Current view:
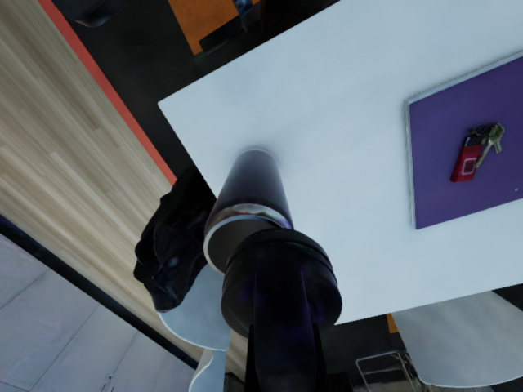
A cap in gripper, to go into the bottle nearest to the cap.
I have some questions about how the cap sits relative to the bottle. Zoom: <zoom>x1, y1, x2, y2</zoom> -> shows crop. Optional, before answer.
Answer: <zoom>150, 82, 460, 392</zoom>
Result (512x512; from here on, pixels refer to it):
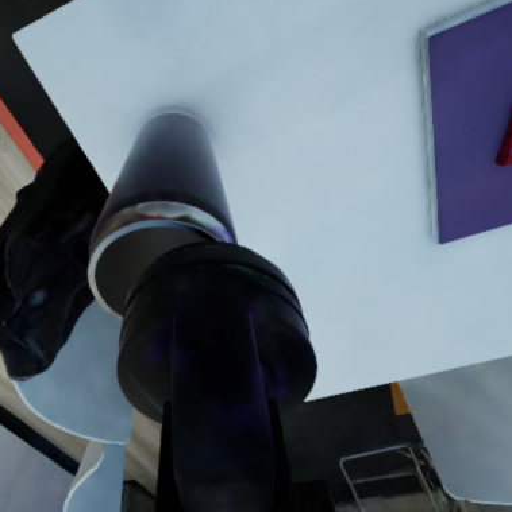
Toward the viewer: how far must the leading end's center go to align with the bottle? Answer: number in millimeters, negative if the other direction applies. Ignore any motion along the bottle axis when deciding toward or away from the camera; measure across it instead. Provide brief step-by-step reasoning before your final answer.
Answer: Leading end at (209, 300), bottle at (162, 282)
Gap along the axis ≈ 13.3 mm
Pushed straight in, it lands at (207, 279)
Its miss has a component of 2.1 px toward the viewer
Scale that way ≈ 1.43 px/mm
Offset = 2.1 / 1.43 = 1.5 mm
=> -1.5
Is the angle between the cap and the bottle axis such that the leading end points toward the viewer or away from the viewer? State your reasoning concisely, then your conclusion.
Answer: If it were straight, the cap would be seen about 48° from end-on
It's seen about 47° from end-on
Its tail end leans 48 - 47 = 1° toward the viewer, so its leading end points away from the viewer
=> away
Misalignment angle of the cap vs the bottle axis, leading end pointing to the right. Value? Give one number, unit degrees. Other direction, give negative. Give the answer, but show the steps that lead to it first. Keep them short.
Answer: Leading end at (209, 300)
50 mm back along its center line: (219, 418)
If it were straight, that would be at (220, 420)
The difference has a component of 1.8 px to the left
At about 3.04 px/mm, that's 1.8 / 3.04 = 0.6 mm
Its tail end leans asin(0.6 / 50) = 1° that way, so its leading end points to the right
=> 1
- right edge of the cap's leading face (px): (282, 300)
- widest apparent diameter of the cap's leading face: 146 px
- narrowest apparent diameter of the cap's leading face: 107 px
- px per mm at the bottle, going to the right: 1.9
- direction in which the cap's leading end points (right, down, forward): [0.01, -0.44, 0.90]
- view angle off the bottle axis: 45 degrees
